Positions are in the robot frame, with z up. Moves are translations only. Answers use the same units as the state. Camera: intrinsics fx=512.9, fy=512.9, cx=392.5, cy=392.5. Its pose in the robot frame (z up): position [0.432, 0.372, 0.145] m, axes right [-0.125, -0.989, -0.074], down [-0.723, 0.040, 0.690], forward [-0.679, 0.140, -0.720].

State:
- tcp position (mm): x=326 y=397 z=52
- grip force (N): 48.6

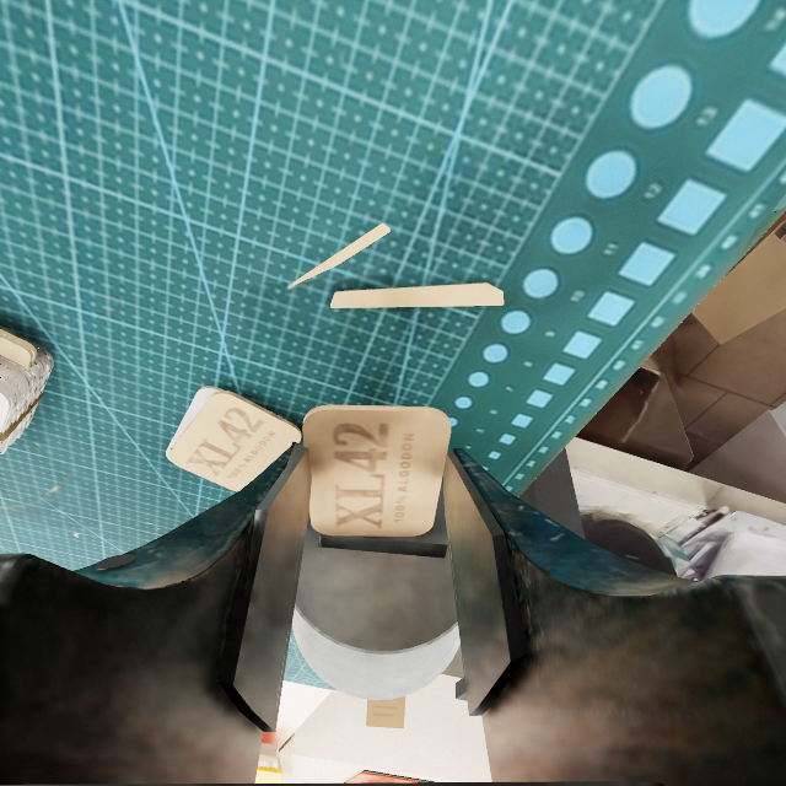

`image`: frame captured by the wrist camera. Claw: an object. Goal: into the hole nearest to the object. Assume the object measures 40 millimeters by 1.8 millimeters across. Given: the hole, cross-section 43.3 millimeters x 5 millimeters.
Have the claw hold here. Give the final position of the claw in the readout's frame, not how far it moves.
x=326 y=397 z=52
